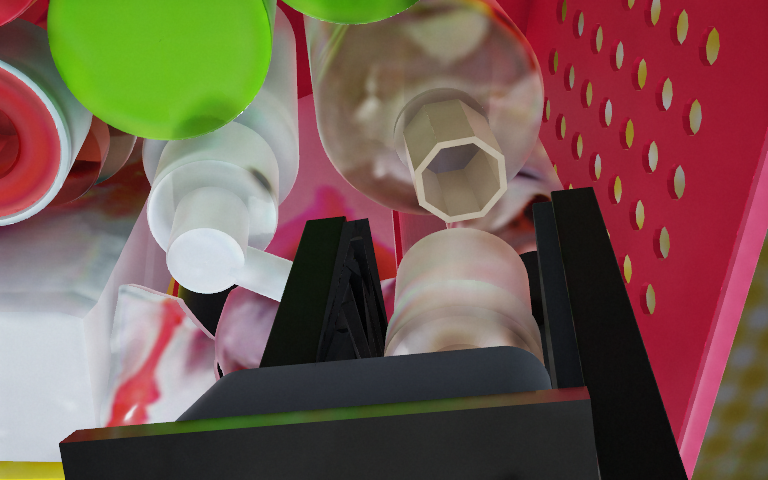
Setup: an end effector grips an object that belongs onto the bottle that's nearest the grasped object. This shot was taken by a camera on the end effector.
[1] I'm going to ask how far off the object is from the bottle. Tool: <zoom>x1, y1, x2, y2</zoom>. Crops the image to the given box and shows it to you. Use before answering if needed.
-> <zoom>310, 120, 660, 470</zoom>
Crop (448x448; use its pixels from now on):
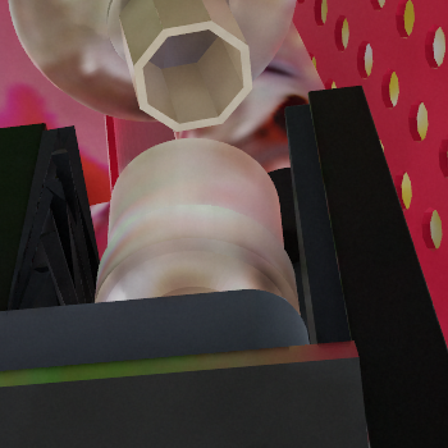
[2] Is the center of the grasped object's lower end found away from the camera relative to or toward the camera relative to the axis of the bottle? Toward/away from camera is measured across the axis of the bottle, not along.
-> away
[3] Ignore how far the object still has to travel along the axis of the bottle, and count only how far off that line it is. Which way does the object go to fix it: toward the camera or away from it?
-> Toward the camera, 3.2 mm.
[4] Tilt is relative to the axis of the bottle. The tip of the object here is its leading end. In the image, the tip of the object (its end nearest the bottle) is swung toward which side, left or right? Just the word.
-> right
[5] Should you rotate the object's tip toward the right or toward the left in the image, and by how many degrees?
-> Toward the left, 10°
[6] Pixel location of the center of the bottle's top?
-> x=193, y=78
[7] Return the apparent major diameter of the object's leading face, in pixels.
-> 170
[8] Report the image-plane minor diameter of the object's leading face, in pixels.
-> 142
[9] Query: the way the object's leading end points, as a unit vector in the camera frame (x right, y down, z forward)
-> [0.10, -0.49, 0.86]
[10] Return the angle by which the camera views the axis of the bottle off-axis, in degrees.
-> 28
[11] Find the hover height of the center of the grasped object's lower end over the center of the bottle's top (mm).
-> 31.9
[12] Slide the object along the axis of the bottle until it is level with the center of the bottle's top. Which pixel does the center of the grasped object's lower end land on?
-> x=161, y=107
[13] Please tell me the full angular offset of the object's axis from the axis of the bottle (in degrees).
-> 11
